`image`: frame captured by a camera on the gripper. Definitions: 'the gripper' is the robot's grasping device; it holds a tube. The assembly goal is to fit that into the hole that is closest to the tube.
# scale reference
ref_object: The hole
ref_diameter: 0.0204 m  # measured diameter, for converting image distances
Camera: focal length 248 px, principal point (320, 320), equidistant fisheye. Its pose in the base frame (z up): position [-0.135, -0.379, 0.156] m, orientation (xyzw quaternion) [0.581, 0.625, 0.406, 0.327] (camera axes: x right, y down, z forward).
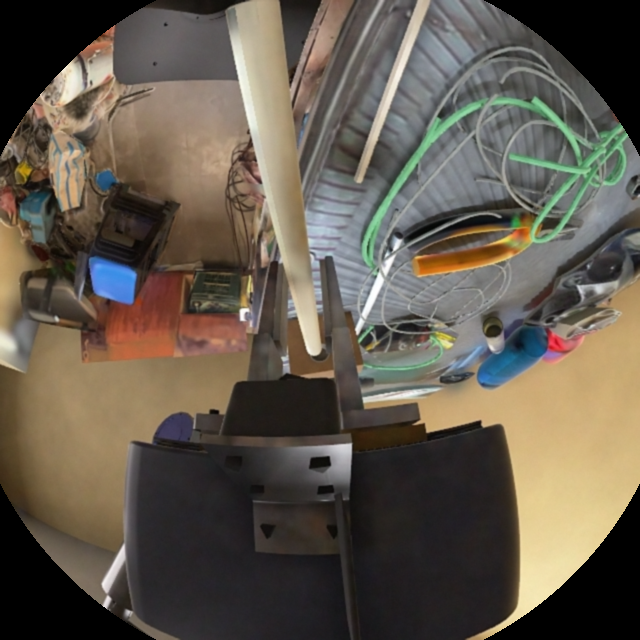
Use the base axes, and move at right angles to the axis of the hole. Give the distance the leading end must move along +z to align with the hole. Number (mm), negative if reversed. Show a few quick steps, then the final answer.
Move right ≈ 5.0 mm, along [-0.16, 0.98, -0.10]
Move farther from the camera ≈ 4.2 mm, along [0.02, -0.10, -1.00]
z: 5.0 × -0.1 + 4.2 × -1.0 = -4.7 mm
Final answer: -4.7
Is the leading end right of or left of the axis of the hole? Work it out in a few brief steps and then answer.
Leading end at (314, 349), hole at (319, 352)
Gap along the axis ≈ 24.8 mm
Pushed straight in, it lands at (315, 356)
Its miss has a component of 4.5 px left
Scale that way ≈ 0.9 px/mm
Offset = 4.5 / 0.9 = 5.0 mm
Final answer: left
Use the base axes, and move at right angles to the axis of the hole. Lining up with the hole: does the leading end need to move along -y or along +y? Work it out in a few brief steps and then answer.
Move right ≈ 5.0 mm, along [-0.16, 0.98, -0.10]
Move farther from the camera ≈ 4.2 mm, along [0.02, -0.10, -1.00]
y: 5.0 × 0.98 + 4.2 × -0.1 = 4.5 mm
Final answer: +y
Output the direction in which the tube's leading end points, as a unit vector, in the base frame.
[0.99, 0.16, 0.00]
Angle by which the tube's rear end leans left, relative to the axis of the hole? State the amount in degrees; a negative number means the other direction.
0
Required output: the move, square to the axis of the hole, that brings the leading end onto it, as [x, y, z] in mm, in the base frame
[-0.7, 4.5, -4.7]
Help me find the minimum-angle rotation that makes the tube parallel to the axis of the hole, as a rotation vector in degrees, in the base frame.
[0, 0, 0]
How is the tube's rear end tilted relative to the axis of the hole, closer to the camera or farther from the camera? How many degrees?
0 degrees
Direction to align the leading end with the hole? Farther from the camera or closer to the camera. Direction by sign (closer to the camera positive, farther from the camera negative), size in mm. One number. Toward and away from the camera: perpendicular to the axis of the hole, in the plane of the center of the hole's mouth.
-4.2
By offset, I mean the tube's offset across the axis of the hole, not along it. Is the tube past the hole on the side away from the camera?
No
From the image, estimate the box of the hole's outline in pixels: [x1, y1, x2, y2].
[310, 344, 328, 361]
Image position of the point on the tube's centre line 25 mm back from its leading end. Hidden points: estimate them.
(312, 339)
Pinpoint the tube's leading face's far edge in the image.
(313, 342)
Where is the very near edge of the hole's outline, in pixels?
(321, 361)
